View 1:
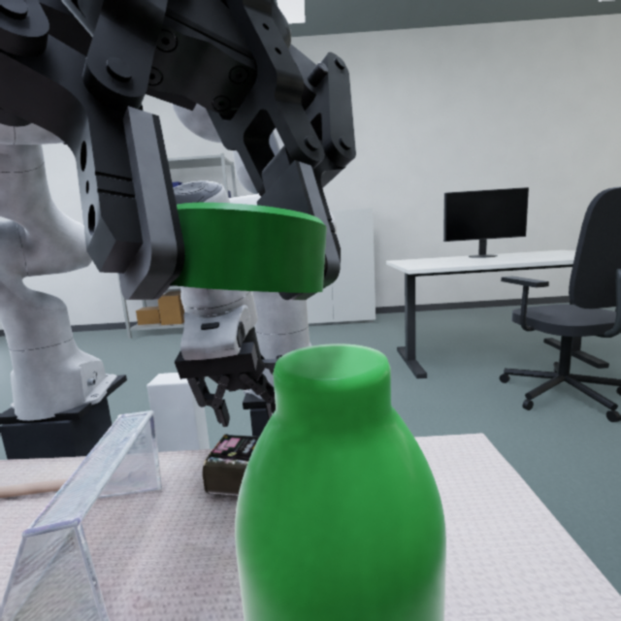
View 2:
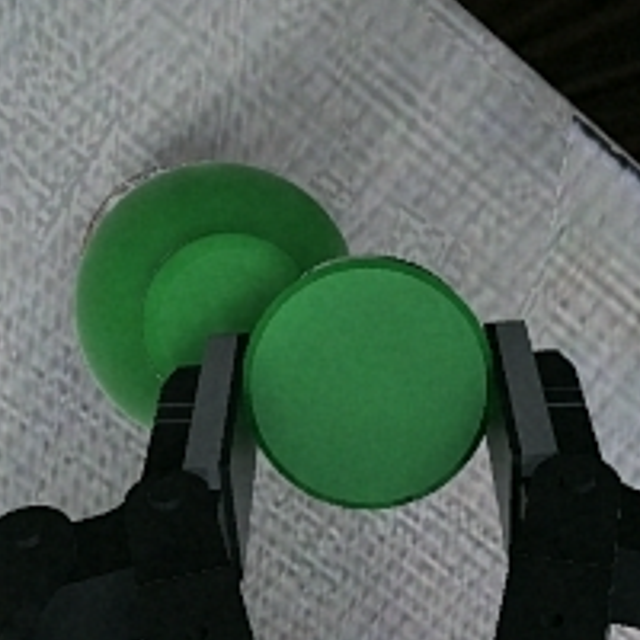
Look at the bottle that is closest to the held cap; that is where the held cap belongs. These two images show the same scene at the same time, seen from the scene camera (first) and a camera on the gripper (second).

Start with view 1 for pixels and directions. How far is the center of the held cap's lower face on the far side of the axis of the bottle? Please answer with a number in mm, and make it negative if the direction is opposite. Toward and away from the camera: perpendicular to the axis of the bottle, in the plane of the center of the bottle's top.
-7.1
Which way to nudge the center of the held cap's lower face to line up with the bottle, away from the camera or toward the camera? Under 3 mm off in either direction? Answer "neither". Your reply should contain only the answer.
away
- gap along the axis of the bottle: 24.3 mm
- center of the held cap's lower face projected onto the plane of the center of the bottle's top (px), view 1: [253, 376]
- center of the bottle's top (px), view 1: [330, 360]
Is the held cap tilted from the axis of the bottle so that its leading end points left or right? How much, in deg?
left, 7°
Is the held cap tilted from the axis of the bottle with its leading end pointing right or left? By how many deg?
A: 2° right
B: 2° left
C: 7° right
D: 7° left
D
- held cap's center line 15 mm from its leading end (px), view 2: [368, 383]
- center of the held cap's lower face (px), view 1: [244, 286]
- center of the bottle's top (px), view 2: [231, 321]
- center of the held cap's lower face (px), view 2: [368, 371]
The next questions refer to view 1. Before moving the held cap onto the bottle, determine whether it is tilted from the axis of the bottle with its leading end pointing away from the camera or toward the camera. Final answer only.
toward
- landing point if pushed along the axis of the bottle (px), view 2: [347, 355]
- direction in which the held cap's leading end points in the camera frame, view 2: [0.02, -0.05, 1.00]
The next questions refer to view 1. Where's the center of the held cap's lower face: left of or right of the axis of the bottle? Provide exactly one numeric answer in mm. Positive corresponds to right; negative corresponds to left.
-21.8
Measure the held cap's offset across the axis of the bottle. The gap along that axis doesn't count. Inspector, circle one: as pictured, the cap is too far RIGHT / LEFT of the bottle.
Left
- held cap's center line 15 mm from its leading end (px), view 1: [247, 227]
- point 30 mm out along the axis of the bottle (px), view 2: [241, 337]
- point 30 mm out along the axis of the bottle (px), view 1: [325, 256]
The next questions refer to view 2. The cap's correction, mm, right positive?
-22.0 mm
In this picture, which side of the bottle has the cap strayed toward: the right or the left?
It has strayed toward the right.
